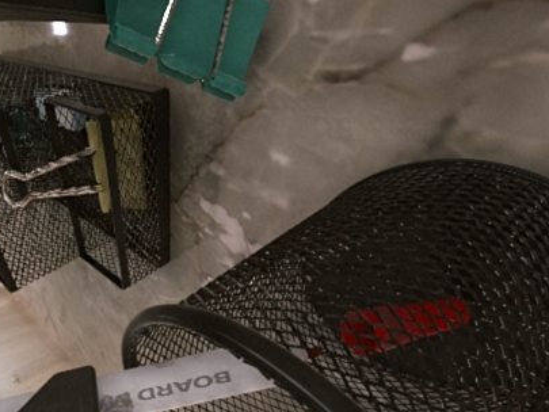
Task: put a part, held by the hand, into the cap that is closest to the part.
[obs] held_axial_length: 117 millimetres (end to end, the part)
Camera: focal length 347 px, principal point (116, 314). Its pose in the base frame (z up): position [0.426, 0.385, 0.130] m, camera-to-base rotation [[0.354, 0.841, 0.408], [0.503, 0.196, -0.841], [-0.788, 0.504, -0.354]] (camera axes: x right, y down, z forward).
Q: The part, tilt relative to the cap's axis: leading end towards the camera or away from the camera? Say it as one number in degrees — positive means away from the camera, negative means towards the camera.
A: -8
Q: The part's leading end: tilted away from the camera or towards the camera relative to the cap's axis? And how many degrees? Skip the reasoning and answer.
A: 8 degrees towards
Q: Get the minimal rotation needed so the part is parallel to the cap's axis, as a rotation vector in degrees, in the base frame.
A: [-6, -4, -3]
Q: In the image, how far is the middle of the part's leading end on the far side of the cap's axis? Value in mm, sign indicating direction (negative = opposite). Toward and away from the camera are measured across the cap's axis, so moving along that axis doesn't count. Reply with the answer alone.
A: -4.4
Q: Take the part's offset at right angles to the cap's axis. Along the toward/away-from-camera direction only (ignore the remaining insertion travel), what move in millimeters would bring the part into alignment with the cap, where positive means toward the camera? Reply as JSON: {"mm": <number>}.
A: {"mm": -4.4}
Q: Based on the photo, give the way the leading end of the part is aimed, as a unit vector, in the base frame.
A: [0.14, 0.47, -0.87]
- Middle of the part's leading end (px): (322, 350)
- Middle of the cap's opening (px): (357, 333)
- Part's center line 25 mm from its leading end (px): (237, 369)
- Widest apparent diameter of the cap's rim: 43 px
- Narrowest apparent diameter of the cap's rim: 30 px
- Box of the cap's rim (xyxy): [342, 312, 375, 353]
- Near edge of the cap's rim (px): (373, 329)
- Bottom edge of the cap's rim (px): (365, 353)
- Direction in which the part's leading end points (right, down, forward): [0.97, -0.23, -0.03]
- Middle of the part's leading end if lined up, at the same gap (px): (310, 343)
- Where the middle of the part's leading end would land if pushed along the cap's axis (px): (372, 339)
